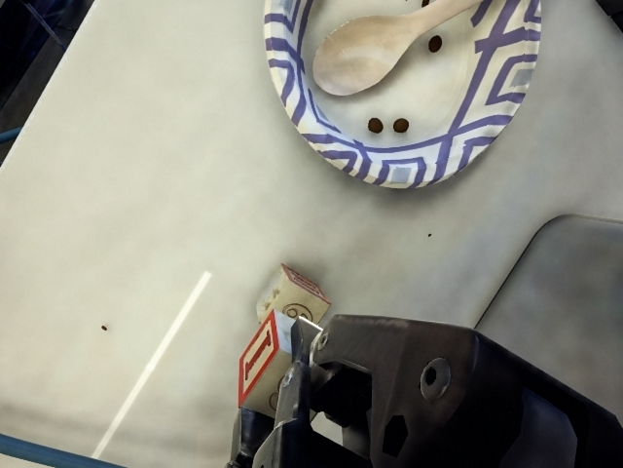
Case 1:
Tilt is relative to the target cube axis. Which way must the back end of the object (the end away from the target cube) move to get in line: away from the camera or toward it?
Toward it

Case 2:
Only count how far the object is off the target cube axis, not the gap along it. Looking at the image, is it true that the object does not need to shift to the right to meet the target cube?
No

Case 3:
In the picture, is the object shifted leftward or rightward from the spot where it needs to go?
It's shifted leftward.

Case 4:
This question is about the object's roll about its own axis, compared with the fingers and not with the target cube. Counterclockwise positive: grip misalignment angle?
-2°

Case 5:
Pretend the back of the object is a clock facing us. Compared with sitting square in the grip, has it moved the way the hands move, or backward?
It has moved the way the hands move, 2°.

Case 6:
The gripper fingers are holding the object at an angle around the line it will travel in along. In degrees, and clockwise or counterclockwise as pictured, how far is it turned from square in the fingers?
2 degrees, clockwise
